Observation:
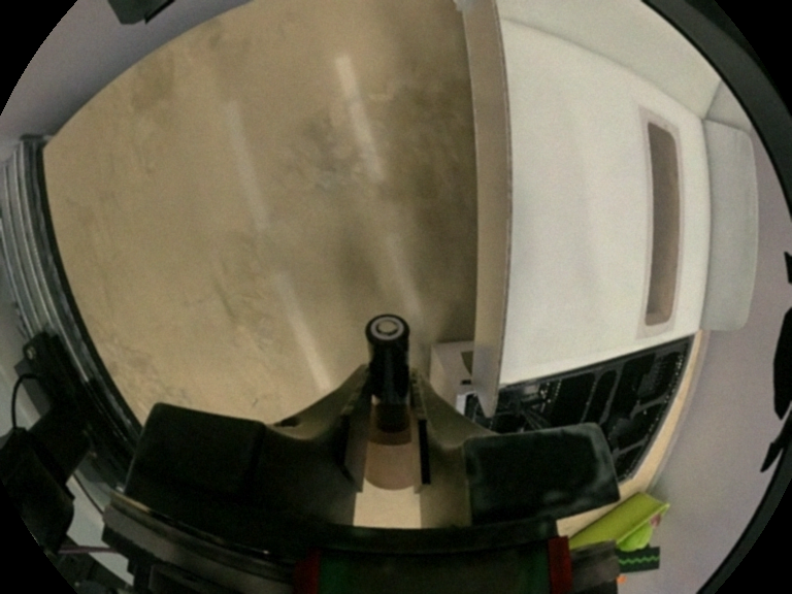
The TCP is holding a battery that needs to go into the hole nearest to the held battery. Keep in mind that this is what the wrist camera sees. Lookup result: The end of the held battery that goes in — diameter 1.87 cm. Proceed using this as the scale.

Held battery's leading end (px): (391,411)
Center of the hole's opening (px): (392,420)
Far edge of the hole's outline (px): (391,408)
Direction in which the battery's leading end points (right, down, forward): [0.01, 0.79, 0.61]
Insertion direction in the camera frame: [0.01, 0.96, 0.29]
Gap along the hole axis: 6.3 mm
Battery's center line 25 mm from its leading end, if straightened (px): (390,374)
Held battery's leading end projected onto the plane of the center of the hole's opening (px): (391,419)

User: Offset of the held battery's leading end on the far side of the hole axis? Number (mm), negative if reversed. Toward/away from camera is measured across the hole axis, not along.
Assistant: 0.6

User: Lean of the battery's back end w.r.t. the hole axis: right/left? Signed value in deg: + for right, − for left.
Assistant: -1

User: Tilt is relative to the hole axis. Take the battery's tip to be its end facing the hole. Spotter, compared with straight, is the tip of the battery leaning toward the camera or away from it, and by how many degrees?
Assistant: Away from the camera, 21°

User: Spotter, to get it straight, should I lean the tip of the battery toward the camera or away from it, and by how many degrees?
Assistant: Toward the camera, 21°
